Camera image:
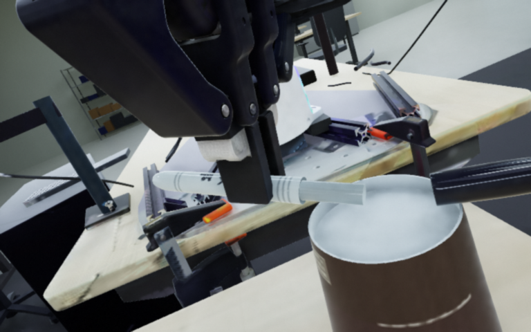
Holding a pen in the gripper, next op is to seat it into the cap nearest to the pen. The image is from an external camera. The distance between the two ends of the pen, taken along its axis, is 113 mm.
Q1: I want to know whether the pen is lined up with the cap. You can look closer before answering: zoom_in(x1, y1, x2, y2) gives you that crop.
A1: zoom_in(280, 90, 480, 290)
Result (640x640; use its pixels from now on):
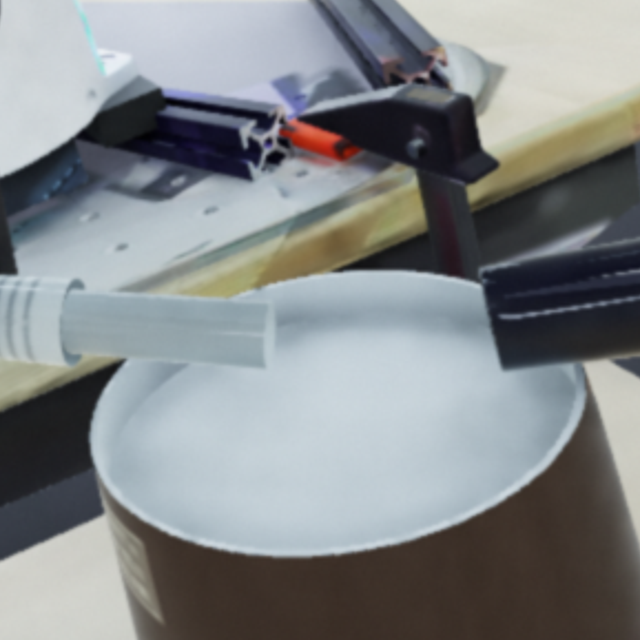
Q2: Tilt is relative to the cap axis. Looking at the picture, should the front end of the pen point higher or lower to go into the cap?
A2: higher
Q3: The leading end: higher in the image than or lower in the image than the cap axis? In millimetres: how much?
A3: Higher, 2 mm
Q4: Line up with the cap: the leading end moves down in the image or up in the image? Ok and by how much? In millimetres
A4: Down, 2 mm
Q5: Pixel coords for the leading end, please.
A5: (269, 335)
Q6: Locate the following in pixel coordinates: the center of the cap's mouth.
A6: (489, 319)
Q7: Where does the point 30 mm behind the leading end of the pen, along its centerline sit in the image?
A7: (51, 319)
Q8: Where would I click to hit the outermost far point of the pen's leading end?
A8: (275, 334)
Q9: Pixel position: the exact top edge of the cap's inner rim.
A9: (479, 276)
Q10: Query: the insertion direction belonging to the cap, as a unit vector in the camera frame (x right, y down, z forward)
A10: [0.89, -0.19, -0.42]
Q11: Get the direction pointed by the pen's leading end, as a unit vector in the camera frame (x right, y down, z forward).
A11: [0.90, 0.04, -0.43]
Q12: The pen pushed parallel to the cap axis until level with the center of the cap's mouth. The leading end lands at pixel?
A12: (485, 301)
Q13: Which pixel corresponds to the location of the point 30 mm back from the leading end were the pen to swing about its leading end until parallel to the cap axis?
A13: (55, 369)
